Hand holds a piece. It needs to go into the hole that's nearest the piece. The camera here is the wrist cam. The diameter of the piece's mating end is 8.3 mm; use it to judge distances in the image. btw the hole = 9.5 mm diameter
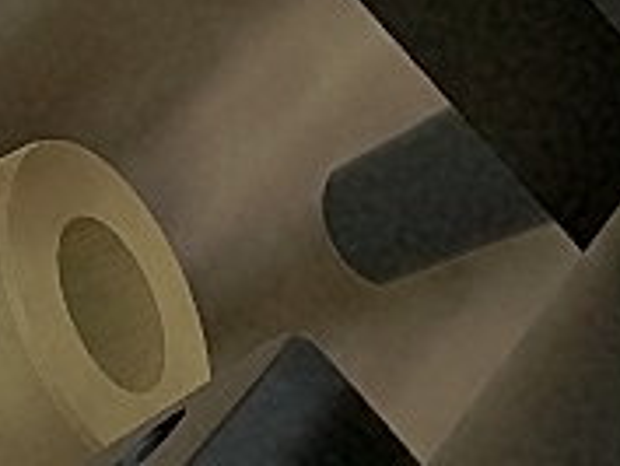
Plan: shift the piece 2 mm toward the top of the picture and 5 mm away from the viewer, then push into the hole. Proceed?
No. That move goes the wrong way. Tilt the piece's back end 3.3° away from the viewer, pivoting on its leading end. Shift the piece 2 mm toward the top of the picture and 5 mm toward the viewer. Then push it straight in.
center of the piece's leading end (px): (349, 233)
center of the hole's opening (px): (112, 303)
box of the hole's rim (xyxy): [57, 215, 165, 393]
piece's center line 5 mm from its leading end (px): (428, 195)
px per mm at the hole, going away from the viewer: 9.0
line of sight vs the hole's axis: 62.1°
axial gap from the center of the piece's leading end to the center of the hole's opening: 12 mm
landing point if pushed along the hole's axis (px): (166, 313)
